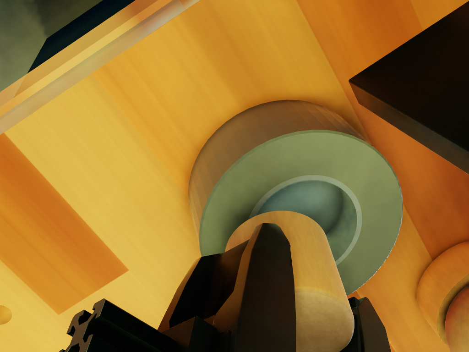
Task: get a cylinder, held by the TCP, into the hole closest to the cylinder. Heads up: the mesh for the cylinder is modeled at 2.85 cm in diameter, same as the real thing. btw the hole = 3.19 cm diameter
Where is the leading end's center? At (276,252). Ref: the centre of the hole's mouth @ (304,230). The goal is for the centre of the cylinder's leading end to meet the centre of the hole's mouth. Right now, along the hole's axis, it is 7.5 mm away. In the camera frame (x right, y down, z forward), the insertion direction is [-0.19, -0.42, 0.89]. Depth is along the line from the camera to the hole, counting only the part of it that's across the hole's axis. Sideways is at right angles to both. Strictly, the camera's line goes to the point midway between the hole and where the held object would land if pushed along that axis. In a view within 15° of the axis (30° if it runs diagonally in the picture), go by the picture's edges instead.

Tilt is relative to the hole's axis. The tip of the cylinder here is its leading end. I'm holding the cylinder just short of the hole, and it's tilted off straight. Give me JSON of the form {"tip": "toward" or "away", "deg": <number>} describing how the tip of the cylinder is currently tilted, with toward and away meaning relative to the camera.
{"tip": "toward", "deg": 3}

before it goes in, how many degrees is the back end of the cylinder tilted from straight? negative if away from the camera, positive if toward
-3°

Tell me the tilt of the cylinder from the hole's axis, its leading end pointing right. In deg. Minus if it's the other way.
9

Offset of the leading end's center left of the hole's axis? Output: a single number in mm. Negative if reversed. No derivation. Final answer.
9.9

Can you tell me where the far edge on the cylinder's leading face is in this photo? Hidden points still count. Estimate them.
(295,286)

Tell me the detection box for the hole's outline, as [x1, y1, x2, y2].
[250, 180, 356, 276]

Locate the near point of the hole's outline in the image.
(283,187)

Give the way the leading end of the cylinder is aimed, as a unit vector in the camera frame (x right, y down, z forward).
[-0.08, -0.53, 0.84]

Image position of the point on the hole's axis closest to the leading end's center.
(312,243)

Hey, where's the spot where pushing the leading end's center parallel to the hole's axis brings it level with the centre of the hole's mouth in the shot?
(270,238)
